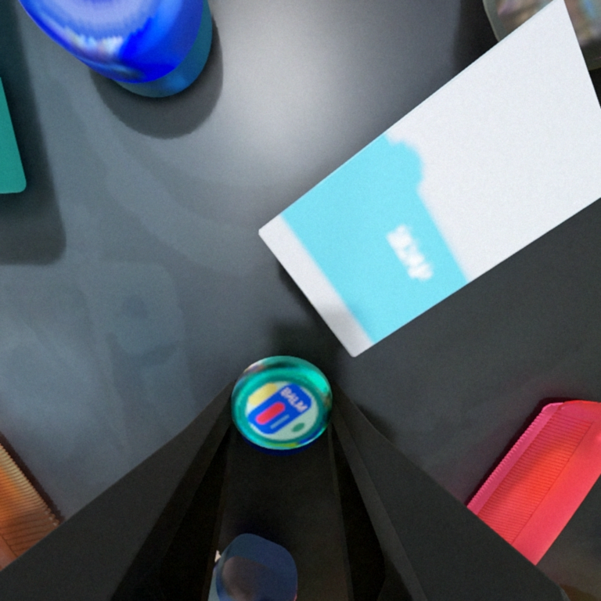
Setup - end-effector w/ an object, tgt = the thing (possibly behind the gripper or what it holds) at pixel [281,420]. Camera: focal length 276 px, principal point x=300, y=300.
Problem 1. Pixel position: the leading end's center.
x=282, y=399
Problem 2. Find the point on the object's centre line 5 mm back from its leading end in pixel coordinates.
x=282, y=408
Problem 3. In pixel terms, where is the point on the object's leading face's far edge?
x=280, y=437
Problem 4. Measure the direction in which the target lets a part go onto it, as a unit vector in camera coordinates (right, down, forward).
[-0.03, -0.29, 0.96]
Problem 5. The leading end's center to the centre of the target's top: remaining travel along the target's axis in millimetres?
4 mm
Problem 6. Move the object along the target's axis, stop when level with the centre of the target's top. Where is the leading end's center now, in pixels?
x=282, y=393
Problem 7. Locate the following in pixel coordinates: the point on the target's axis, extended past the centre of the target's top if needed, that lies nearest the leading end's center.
x=280, y=427
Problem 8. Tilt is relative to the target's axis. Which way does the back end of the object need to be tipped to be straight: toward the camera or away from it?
The back end needs to be tipped toward the camera.
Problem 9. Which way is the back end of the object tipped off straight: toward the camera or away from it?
The back end is tipped away from the camera.
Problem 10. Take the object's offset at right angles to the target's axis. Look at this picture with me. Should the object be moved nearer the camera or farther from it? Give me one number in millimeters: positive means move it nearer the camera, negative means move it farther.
-13 mm
